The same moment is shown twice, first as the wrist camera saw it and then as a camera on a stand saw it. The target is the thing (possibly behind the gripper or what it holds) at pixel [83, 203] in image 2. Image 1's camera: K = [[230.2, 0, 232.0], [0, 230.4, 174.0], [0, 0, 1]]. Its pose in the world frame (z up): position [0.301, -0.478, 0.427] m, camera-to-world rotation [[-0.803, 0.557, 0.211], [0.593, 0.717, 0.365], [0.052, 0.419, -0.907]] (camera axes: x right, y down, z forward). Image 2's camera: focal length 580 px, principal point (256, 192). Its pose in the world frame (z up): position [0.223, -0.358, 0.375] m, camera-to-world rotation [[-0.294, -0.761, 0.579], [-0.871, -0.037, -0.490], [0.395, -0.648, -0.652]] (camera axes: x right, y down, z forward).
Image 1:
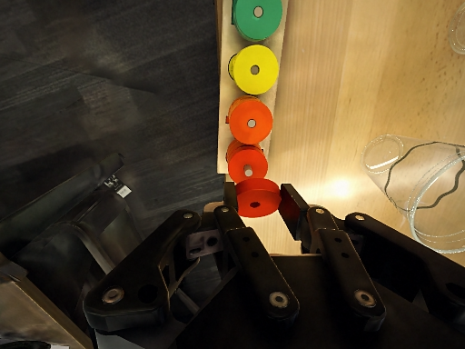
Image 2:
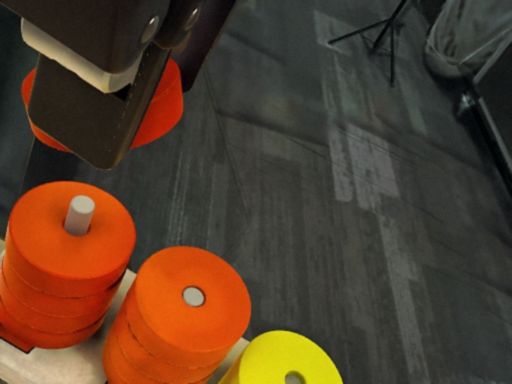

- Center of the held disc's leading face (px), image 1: (254, 193)
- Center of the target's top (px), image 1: (248, 173)
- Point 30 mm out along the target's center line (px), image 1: (253, 189)
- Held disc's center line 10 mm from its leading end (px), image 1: (256, 204)
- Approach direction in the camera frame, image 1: [-0.05, -0.42, 0.91]
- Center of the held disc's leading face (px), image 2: (109, 113)
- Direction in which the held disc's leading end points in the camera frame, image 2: [0.01, 0.79, 0.61]
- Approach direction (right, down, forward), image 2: [-0.39, 0.65, 0.65]
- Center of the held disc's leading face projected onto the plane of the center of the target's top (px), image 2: (81, 203)
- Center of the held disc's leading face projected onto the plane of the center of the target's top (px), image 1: (249, 173)
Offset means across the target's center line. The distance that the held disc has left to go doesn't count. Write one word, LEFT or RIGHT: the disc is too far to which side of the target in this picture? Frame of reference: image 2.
LEFT
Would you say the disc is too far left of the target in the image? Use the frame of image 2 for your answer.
Yes
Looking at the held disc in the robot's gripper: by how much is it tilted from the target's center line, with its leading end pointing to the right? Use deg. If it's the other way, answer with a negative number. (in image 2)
24
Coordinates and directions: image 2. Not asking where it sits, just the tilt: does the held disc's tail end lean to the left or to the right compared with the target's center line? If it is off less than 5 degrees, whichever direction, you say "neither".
Left
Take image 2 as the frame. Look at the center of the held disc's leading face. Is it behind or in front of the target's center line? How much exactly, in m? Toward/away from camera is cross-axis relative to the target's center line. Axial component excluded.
0.0000 m
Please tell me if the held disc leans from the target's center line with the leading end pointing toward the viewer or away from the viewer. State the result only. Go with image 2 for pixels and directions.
Toward
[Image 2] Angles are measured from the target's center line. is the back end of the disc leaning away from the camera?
yes
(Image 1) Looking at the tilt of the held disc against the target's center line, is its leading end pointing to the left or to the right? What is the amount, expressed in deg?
Right, 7 degrees
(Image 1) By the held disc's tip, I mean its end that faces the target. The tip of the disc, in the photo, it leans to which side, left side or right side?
right
